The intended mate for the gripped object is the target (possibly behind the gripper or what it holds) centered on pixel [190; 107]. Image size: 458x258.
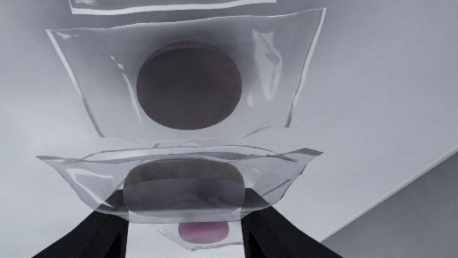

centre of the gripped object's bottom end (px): [183, 165]
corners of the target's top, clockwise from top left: [111, 60], [262, 51], [247, 140], [139, 146]
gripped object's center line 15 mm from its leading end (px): [184, 208]
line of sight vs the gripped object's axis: 76°
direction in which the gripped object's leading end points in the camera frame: [-0.02, -0.95, 0.32]
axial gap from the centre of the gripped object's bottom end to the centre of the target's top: 22.0 mm
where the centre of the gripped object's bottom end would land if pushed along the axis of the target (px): [182, 116]
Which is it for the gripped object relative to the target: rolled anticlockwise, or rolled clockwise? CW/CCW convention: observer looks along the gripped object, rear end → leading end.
clockwise
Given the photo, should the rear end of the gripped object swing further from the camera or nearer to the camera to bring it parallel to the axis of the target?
nearer
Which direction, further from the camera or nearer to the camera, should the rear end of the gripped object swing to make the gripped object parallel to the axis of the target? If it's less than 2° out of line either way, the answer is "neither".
nearer
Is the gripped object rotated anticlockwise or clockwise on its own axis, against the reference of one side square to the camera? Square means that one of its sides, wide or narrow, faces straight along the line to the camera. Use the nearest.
anticlockwise
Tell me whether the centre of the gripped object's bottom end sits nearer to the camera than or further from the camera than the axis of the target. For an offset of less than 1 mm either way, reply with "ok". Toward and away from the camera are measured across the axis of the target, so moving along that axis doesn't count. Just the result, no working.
further
